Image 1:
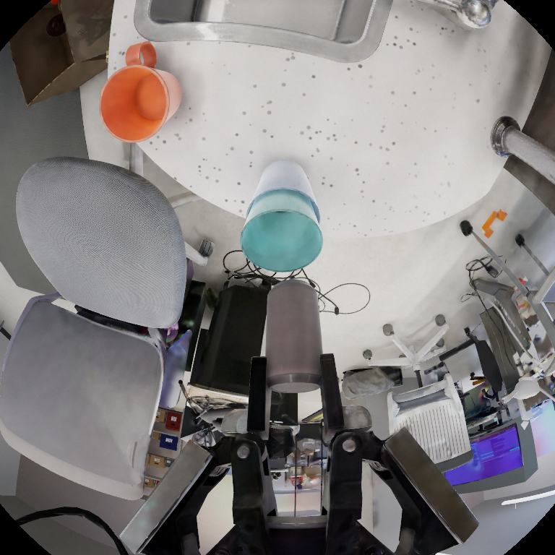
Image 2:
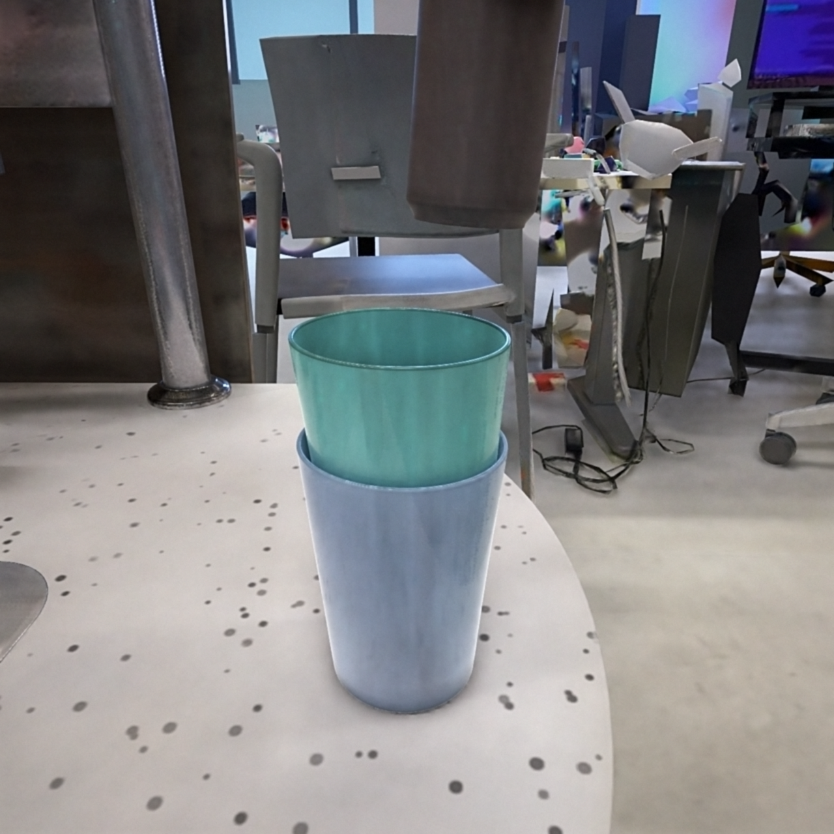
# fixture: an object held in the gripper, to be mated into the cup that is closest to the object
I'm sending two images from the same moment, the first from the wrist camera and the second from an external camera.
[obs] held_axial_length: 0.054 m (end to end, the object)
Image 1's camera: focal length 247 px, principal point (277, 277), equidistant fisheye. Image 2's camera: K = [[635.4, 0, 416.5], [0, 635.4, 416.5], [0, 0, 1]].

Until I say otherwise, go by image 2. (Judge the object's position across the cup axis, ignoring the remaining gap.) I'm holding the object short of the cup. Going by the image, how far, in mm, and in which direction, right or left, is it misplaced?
14.4 mm, right
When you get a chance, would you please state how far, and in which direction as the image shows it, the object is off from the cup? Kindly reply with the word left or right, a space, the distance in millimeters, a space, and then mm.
right 14.4 mm
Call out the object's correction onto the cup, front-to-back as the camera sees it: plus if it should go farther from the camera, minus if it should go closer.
-10.0 mm
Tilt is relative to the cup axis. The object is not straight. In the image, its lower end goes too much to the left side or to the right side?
left
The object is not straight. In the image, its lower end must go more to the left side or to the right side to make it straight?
right
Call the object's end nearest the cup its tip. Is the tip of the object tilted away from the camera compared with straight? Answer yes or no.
no
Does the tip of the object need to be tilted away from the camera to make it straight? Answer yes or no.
yes
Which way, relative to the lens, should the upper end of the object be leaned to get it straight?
Toward the lens
